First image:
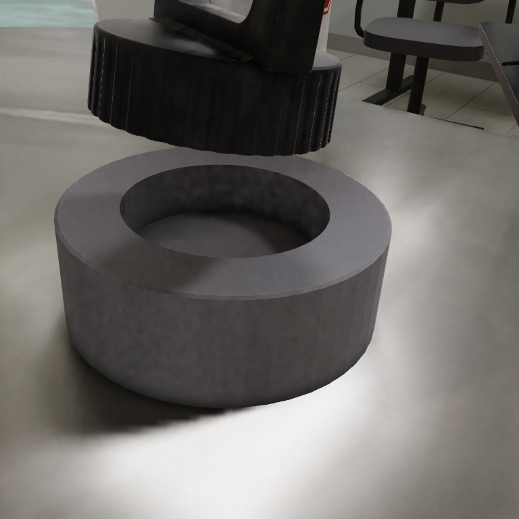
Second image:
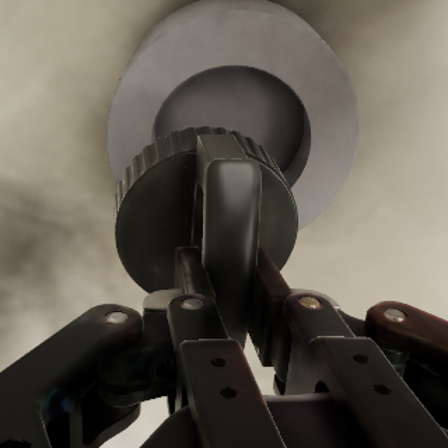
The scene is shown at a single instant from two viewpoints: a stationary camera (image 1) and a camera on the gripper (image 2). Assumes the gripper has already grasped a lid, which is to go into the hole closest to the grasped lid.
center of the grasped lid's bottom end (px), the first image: x=211, y=120
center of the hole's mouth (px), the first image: x=225, y=205
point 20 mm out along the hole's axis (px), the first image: x=227, y=149
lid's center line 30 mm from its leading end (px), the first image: x=225, y=10
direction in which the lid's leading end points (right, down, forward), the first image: [-0.15, 0.90, 0.42]
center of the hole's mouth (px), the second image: x=229, y=146
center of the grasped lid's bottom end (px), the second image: x=199, y=209
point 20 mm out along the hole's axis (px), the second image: x=231, y=165
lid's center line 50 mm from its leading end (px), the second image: x=219, y=279
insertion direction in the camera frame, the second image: [0.07, -0.55, 0.83]
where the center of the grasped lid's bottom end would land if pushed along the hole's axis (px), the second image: x=200, y=172
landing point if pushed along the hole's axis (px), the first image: x=209, y=228

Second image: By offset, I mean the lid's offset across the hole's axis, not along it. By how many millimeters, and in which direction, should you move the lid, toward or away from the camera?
11.7 mm toward the camera

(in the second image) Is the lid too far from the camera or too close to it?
Too far from the camera, by 11.7 mm.

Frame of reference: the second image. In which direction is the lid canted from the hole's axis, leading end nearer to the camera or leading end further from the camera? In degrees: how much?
further, 2°

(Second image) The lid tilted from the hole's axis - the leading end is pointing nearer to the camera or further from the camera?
further

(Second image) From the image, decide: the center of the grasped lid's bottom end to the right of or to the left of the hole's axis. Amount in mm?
left, 13.3 mm

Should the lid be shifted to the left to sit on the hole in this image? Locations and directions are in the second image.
No

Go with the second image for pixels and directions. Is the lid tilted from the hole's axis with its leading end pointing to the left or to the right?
left

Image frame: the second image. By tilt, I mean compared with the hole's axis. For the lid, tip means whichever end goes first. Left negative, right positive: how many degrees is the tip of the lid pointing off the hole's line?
-8°
